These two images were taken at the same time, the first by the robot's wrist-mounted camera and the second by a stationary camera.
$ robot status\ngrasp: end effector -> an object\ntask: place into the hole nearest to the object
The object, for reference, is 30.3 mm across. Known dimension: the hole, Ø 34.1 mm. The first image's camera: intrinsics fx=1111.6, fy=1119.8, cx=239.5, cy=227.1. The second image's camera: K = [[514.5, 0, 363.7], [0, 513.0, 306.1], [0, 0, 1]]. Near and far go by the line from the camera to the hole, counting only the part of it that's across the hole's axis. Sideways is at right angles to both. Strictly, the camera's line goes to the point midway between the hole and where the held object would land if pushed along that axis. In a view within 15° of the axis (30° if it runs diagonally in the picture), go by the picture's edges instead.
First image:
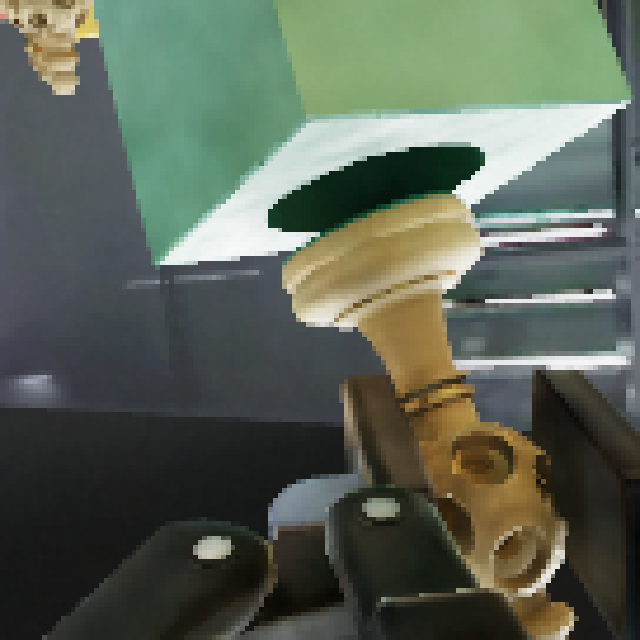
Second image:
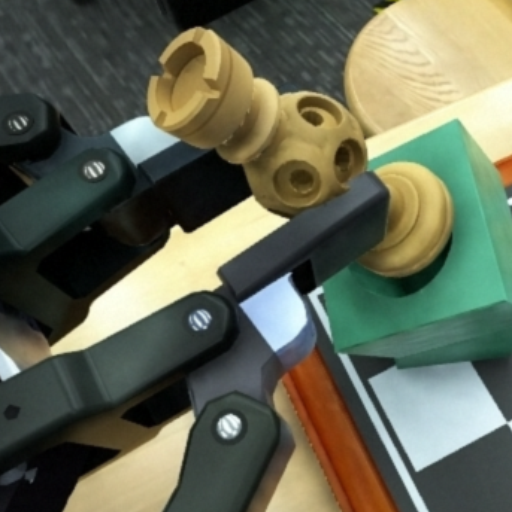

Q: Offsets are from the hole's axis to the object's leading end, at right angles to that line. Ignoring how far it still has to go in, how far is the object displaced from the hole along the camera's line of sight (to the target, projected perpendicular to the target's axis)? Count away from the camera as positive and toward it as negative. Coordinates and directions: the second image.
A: -3.0 mm

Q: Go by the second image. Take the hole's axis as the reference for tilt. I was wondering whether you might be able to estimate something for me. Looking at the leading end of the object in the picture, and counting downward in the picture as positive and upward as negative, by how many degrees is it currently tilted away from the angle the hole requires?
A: +1.9°

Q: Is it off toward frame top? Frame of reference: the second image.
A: Yes

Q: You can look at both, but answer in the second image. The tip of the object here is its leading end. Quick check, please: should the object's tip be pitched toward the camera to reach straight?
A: No

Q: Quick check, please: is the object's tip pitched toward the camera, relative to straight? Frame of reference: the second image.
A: Yes
